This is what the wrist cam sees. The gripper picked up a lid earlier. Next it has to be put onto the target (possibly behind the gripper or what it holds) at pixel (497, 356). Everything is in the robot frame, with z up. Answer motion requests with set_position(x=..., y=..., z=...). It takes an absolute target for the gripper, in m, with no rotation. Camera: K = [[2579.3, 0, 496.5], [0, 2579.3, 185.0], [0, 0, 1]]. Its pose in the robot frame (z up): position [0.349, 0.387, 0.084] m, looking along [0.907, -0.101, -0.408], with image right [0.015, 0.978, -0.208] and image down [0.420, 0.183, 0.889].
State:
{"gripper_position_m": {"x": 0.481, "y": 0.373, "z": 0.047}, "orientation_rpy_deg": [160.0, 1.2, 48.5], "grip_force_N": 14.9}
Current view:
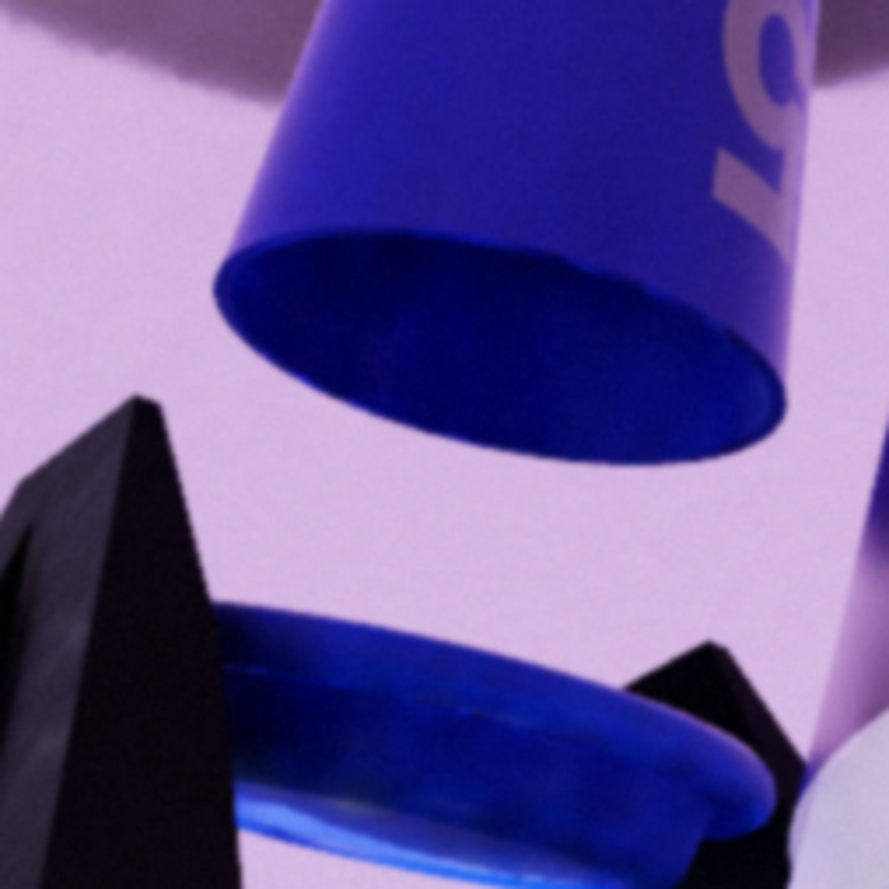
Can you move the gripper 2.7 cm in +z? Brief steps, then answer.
Now at {"x": 0.481, "y": 0.373, "z": 0.047}
Move by {"x": 0.000, "y": 0.000, "z": 0.027}
x: 0.481 + 0.000 = 0.481
y: 0.373 + 0.000 = 0.373
z: 0.047 + 0.027 = 0.074
Answer: set_position(x=0.481, y=0.373, z=0.074)
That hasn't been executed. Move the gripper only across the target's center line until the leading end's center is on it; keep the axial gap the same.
set_position(x=0.478, y=0.374, z=0.047)
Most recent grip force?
14.9 N
